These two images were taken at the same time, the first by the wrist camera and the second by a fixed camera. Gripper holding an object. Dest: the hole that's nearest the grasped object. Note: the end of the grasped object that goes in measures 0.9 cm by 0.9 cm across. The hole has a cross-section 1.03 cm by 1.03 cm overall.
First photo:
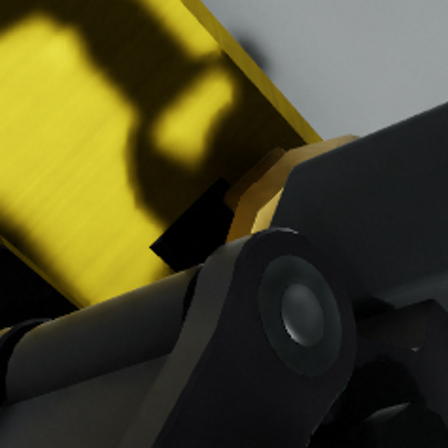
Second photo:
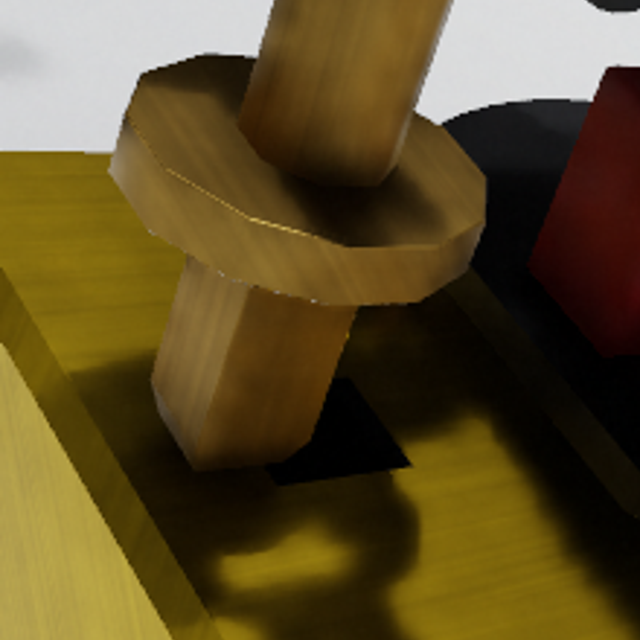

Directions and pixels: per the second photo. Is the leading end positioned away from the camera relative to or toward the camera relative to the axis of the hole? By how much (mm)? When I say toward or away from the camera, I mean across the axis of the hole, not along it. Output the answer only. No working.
Toward, 6 mm
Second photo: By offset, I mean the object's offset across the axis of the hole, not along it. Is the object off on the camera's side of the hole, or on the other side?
the camera's side
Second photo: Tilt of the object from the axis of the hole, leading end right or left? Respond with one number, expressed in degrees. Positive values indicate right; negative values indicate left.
-0.6
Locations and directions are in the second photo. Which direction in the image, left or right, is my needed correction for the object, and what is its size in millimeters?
Right, 6 mm
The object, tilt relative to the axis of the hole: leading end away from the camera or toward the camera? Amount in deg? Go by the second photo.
Toward, 0.5°
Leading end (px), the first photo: [265, 191]
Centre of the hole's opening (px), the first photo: [217, 243]
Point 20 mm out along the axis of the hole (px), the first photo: [276, 302]
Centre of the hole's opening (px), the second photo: [314, 428]
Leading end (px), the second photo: [221, 439]
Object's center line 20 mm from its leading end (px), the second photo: [291, 227]
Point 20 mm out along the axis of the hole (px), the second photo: [383, 228]
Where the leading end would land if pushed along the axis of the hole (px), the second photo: [218, 448]
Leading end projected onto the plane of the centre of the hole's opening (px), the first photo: [263, 189]
